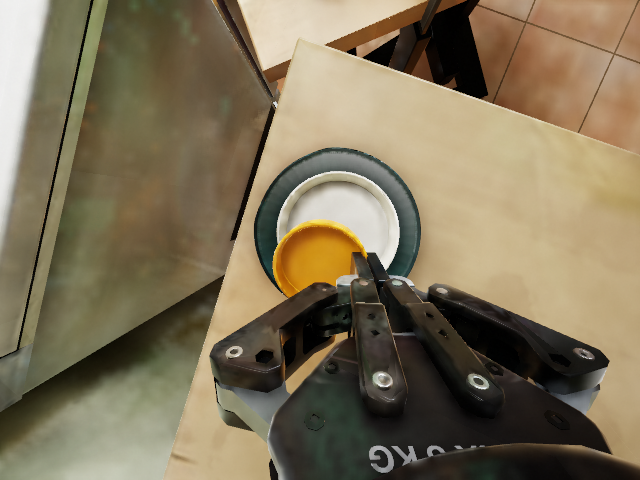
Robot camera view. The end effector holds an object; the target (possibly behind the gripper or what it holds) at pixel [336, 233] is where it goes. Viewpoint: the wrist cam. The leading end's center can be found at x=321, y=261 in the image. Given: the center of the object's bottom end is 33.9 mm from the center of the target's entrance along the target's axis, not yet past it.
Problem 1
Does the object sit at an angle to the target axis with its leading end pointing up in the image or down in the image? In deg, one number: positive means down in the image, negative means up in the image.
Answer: -12
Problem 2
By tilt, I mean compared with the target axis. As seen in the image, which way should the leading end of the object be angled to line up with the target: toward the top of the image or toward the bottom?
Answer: bottom
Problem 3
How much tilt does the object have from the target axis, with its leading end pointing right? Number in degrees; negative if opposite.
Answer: 2
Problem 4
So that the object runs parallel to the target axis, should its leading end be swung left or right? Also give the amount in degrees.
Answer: Left, 2 degrees
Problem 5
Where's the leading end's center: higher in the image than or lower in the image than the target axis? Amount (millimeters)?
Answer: Lower, 14.9 mm
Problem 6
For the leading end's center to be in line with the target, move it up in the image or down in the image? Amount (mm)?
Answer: Up, 14.9 mm
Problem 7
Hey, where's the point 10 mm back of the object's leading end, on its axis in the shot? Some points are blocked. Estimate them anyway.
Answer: x=320, y=268
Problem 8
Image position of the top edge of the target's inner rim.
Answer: x=337, y=174
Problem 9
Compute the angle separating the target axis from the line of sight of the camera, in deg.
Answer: 6 degrees
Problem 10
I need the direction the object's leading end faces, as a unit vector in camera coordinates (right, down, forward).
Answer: [0.08, -0.33, 0.94]
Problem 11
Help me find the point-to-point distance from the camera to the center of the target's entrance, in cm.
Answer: 20.6 cm
